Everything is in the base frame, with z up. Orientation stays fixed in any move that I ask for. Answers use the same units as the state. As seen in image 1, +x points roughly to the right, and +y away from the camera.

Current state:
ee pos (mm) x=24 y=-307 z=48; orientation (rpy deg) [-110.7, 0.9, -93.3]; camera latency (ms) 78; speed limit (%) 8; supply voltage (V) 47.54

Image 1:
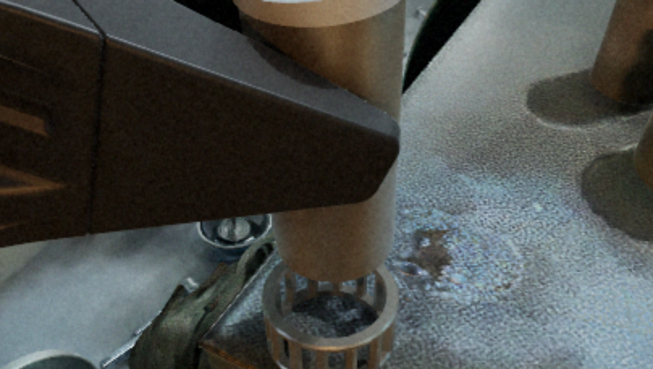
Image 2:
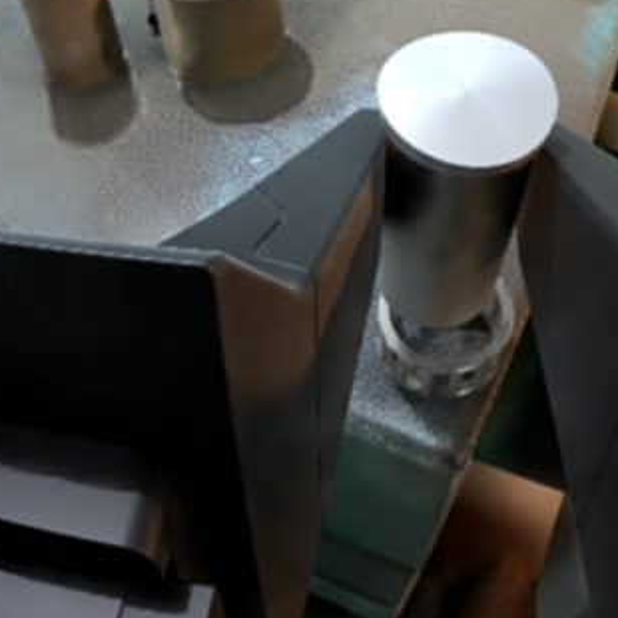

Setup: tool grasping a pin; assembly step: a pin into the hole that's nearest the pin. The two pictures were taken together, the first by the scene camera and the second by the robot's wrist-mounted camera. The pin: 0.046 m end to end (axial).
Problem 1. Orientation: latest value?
[-110.7, 0.9, -93.3]
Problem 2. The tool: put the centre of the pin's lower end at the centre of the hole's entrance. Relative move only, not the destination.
x=-1 y=-2 z=-11
